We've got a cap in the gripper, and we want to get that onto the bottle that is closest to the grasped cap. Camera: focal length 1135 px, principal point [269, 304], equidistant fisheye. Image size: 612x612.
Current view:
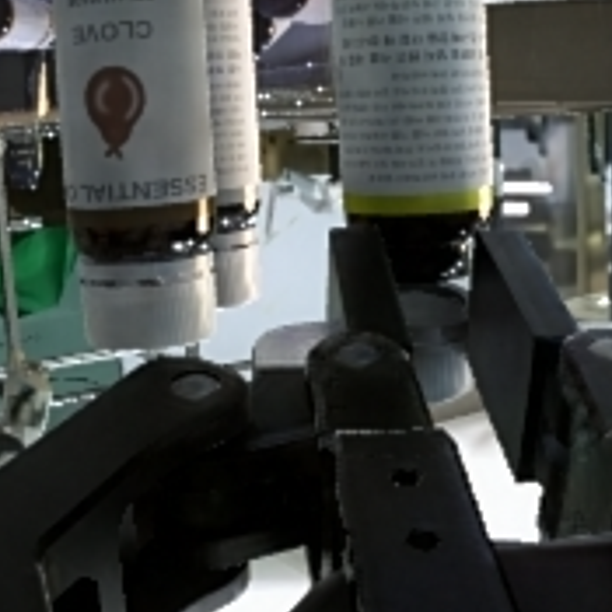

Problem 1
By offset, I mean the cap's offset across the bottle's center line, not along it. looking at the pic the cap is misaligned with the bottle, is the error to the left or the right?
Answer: to the left

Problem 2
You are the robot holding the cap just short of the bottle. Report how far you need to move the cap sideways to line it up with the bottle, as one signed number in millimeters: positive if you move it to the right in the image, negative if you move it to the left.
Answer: +1 mm

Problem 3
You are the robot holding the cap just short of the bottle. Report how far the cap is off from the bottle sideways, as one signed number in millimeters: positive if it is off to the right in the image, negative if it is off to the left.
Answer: -1 mm

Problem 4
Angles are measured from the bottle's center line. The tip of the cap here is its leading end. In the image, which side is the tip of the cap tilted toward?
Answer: Right

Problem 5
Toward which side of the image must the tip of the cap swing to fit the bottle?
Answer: Left

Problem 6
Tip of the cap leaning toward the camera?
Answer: Yes

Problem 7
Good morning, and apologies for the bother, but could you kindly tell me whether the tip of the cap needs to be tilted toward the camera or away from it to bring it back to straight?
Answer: Away
